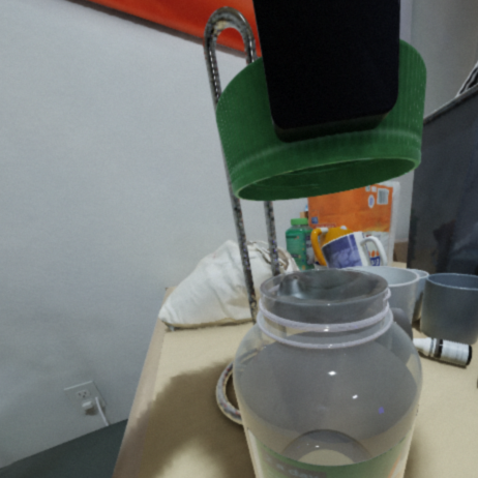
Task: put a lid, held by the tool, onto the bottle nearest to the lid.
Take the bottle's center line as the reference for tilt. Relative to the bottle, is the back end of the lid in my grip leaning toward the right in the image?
No
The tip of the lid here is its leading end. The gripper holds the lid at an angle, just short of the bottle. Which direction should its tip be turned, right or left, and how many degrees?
Left, 5 degrees
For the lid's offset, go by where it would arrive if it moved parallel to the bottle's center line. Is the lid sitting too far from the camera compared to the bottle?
Yes
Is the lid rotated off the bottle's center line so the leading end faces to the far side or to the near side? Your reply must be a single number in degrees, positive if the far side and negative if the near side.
1
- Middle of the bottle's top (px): [322, 281]
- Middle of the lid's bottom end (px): [322, 185]
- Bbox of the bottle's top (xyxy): [259, 268, 388, 304]
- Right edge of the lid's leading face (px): [412, 171]
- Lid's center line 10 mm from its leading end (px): [318, 150]
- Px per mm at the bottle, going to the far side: 0.7
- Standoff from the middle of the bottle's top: 33 mm
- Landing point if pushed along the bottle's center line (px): [323, 279]
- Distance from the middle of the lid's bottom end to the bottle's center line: 3 mm
